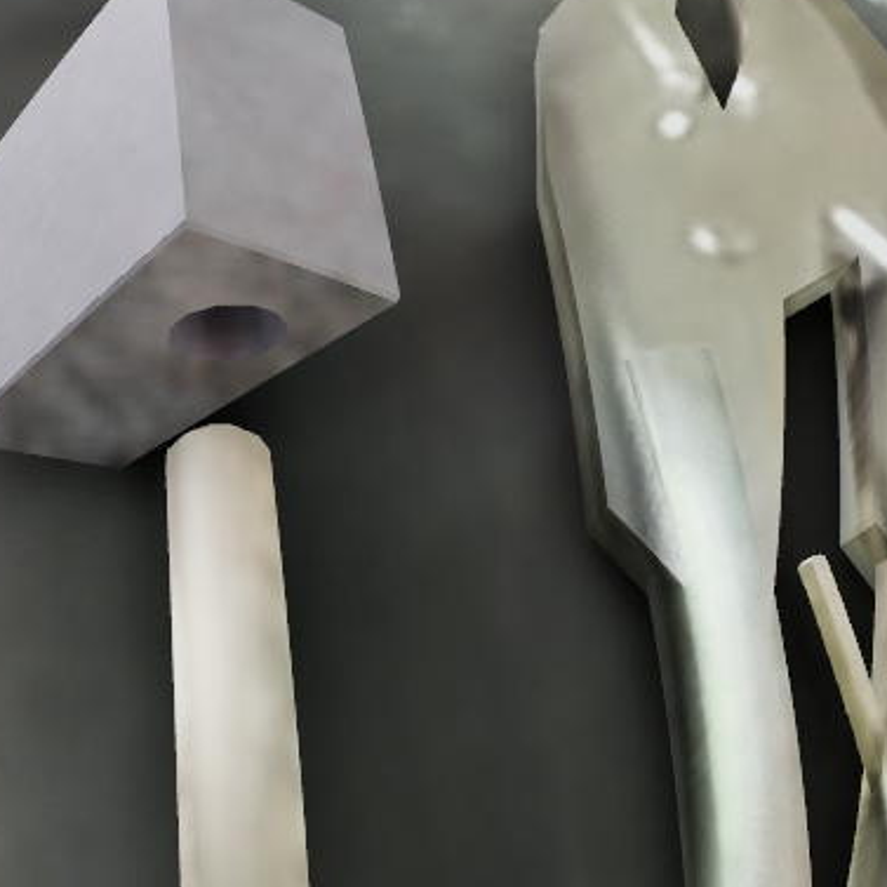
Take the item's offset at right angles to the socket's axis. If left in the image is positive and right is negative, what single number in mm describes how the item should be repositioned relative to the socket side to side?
-1.9 mm

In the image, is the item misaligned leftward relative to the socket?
Yes

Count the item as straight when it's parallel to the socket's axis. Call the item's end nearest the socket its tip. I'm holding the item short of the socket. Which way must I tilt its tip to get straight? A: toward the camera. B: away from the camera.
A

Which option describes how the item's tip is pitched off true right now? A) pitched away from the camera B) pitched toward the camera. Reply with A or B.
A

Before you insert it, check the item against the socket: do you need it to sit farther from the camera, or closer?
Closer
